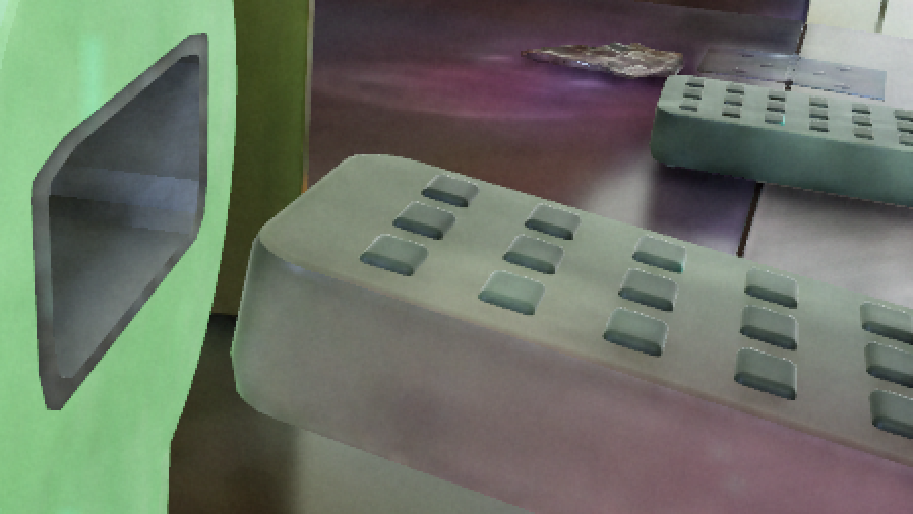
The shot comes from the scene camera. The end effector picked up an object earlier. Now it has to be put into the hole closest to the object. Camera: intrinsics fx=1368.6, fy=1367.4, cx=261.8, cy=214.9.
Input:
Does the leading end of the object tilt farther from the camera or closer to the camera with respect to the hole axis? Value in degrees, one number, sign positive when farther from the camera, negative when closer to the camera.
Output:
2
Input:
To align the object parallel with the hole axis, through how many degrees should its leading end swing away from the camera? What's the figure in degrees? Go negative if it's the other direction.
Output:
-2
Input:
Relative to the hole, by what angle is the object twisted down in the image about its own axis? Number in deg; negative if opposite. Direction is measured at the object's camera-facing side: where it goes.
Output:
-4
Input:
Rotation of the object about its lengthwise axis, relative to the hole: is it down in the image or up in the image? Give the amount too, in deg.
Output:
Up, 4°
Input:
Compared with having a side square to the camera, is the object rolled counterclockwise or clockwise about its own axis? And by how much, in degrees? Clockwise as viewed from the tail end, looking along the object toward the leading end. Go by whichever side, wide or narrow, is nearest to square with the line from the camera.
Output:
Counterclockwise, 23°
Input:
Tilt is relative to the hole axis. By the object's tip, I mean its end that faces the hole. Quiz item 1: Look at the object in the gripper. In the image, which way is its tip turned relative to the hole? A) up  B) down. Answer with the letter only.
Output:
A
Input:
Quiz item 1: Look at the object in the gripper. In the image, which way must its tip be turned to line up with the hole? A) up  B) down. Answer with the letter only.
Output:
B
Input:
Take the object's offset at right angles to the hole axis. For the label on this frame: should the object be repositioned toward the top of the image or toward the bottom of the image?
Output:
Top
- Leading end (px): [290, 256]
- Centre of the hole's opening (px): [135, 200]
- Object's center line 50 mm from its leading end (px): [706, 392]
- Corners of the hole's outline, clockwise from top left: [47, 170], [199, 41], [198, 221], [56, 397]
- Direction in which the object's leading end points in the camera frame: [-0.92, -0.29, 0.27]
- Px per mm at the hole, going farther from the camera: 2.6
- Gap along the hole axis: 19.9 mm
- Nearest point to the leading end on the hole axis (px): [292, 220]
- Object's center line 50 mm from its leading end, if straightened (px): [722, 314]
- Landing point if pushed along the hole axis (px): [135, 236]
